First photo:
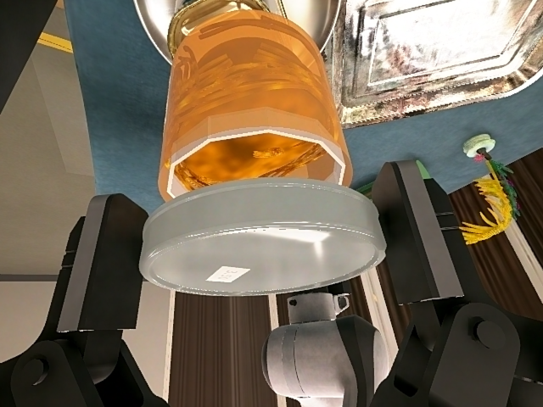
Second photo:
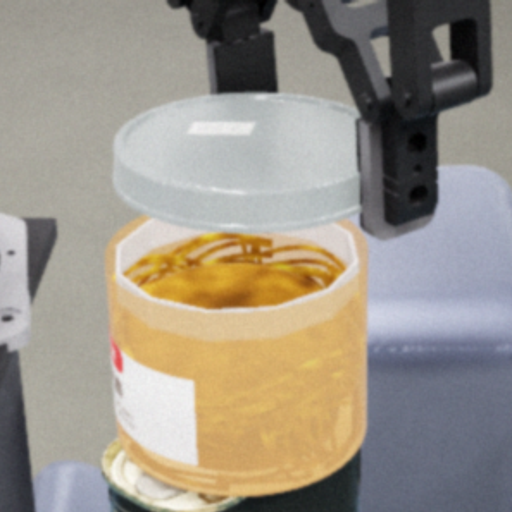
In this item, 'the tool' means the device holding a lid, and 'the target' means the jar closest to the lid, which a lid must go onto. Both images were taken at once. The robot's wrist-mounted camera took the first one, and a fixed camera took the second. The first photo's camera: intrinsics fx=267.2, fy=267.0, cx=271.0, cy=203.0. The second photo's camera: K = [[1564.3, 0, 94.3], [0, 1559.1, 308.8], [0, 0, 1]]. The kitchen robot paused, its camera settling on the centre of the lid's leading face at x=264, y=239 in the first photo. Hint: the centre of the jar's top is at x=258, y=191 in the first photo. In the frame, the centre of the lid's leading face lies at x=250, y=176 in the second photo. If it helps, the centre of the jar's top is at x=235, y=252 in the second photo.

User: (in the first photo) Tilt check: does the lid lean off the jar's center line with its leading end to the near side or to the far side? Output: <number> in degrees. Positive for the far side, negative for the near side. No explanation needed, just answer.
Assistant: 2

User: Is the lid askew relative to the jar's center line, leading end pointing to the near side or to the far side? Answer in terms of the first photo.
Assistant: far side

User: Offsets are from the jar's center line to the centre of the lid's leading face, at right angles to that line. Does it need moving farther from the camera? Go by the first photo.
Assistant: Yes.

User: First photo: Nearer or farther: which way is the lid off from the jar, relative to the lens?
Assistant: Nearer
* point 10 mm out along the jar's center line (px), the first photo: x=259, y=211
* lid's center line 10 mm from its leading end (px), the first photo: x=265, y=265
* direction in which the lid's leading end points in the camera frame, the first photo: [-0.08, -0.87, 0.49]
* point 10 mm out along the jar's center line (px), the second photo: x=234, y=224
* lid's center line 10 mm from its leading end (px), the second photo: x=250, y=146
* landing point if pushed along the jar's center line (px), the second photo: x=252, y=249
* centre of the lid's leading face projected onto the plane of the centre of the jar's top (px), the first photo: x=259, y=184
